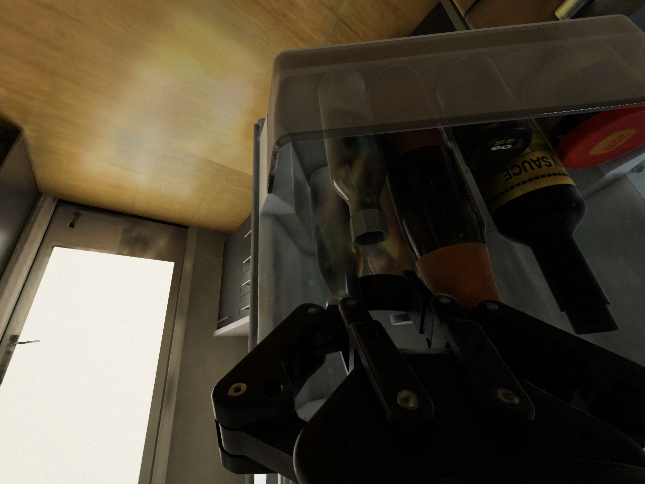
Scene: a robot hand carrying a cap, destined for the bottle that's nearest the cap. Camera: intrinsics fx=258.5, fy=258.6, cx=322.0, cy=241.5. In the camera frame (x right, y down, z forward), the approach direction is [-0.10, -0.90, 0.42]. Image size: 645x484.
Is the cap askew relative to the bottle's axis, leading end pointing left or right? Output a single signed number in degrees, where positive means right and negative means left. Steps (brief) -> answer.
Leading end at (381, 279)
20 mm back along its center line: (383, 312)
If it were straight, that would be at (388, 312)
The difference has a component of 5.2 px left
At about 1.72 px/mm, that's 5.2 / 1.72 = 3.0 mm
Its rear end leans asin(3.0 / 20) = 9° that way, so its leading end points right
Final answer: 9

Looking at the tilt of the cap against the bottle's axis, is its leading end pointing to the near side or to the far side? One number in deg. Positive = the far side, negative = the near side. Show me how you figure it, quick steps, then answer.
If it were straight, the cap would be seen about 75° from end-on
It's seen about 78° from end-on
Its rear end leans 78 - 75 = 3° to the far side, so its leading end points to the near side
Final answer: -3

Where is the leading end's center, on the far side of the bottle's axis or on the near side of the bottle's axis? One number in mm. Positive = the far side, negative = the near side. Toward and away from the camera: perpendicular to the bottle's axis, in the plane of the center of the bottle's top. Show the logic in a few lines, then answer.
Leading end at (381, 279), bottle at (370, 238)
Gap along the axis ≈ 30.0 mm
Pushed straight on, it lands at (372, 236)
Its miss has a component of 2.2 px to the near side
Scale that way ≈ 0.6 px/mm
Offset = 2.2 / 0.6 = 3.7 mm
Final answer: -3.7

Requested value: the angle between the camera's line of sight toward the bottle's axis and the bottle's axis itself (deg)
66

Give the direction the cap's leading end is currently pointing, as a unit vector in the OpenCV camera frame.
[0.03, -0.94, 0.34]

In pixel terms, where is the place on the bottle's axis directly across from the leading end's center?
(379, 281)
